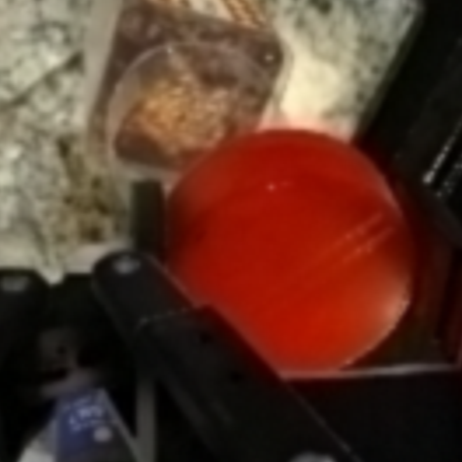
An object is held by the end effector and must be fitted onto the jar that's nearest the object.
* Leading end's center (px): (277, 237)
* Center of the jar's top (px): (203, 159)
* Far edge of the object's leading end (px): (304, 324)
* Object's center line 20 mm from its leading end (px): (291, 288)
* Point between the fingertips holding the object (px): (276, 211)
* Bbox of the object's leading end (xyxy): [155, 127, 392, 329]
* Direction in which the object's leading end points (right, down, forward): [-0.04, -0.45, 0.89]
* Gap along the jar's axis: 36.9 mm
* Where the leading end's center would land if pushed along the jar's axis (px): (246, 160)
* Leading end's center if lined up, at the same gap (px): (226, 237)
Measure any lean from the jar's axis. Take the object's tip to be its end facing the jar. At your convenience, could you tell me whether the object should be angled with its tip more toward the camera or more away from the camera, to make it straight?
Toward
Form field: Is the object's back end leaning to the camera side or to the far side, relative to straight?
The back end leans 4.4° to the camera side.
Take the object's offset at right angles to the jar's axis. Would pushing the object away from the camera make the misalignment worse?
Yes
